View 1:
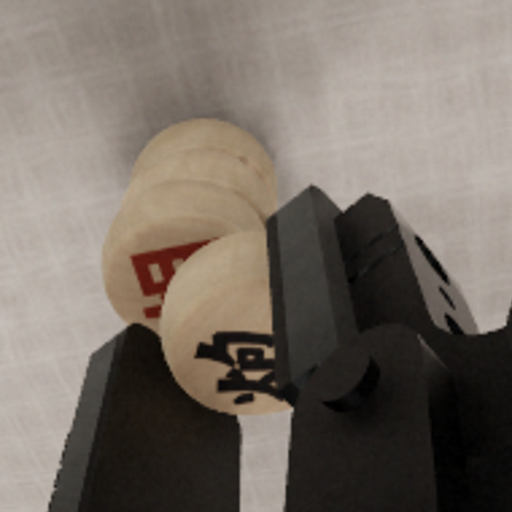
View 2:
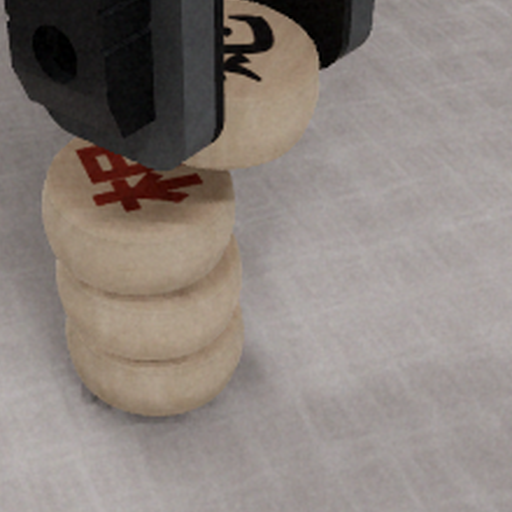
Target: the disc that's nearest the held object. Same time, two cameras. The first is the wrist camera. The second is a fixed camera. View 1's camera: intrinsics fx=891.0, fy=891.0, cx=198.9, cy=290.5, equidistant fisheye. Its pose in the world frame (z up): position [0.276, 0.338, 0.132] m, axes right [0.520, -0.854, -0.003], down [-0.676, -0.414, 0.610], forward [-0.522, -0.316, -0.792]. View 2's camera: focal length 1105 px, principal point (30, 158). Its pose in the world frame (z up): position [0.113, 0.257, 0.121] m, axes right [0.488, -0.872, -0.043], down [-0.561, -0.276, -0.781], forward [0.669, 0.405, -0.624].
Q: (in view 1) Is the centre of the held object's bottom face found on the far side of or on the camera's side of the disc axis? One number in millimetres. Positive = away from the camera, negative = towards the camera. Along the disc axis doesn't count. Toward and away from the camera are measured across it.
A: -2

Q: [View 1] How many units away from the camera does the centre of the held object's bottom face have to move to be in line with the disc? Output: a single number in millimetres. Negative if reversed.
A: +2

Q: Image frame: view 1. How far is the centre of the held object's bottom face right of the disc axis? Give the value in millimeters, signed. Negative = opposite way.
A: +9

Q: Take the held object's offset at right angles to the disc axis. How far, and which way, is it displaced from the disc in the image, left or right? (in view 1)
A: 9 mm right

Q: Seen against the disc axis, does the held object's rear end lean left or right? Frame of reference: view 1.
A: right

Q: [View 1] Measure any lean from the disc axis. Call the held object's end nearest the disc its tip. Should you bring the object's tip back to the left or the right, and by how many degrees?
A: The right, 4°
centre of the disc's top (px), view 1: (186, 286)
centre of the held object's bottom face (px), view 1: (252, 299)
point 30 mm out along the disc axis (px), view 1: (182, 446)
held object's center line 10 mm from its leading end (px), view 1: (261, 349)
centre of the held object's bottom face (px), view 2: (208, 115)
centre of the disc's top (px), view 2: (138, 172)
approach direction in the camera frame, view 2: [0.04, 0.78, 0.62]
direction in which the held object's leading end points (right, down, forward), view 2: [-0.03, 0.78, 0.62]
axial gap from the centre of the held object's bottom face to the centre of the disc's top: 6 mm
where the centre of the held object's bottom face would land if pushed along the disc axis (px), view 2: (205, 155)
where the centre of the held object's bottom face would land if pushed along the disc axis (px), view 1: (250, 271)
